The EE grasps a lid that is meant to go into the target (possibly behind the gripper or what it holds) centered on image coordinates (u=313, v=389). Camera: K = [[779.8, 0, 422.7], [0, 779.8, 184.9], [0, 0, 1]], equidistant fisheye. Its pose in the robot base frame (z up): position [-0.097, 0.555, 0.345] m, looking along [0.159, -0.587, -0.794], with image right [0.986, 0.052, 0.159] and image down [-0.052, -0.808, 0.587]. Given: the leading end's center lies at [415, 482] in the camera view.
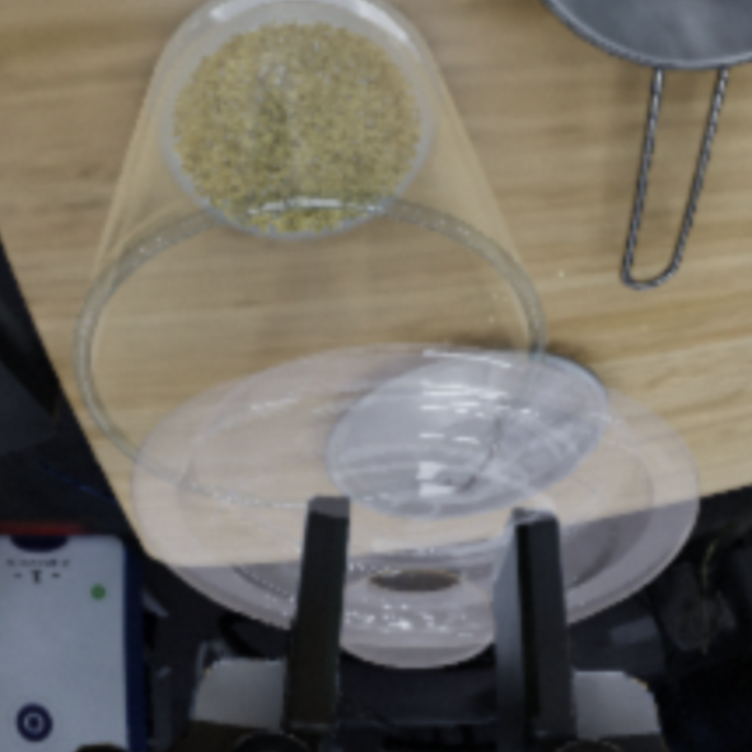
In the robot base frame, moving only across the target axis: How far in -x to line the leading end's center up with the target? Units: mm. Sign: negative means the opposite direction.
15.9
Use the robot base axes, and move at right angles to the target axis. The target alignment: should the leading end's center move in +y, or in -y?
+y
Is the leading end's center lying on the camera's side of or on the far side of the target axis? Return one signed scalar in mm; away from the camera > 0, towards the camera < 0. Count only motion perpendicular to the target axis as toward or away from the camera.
7.0
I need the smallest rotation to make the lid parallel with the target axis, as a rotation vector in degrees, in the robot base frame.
[0, 9, 0]
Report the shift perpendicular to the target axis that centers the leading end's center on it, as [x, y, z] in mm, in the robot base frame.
[-15.9, 5.9, 0.0]
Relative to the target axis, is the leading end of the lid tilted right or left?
right
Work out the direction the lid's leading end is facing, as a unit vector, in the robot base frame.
[0.16, 0.01, -0.99]
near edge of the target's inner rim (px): [281, 212]
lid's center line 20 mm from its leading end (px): [414, 586]
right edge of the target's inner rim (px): [534, 359]
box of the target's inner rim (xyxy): [90, 214, 532, 502]
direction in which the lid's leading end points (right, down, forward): [0.00, -0.59, 0.80]
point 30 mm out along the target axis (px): [327, 536]
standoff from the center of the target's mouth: 17.8 mm
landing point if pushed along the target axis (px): [400, 402]
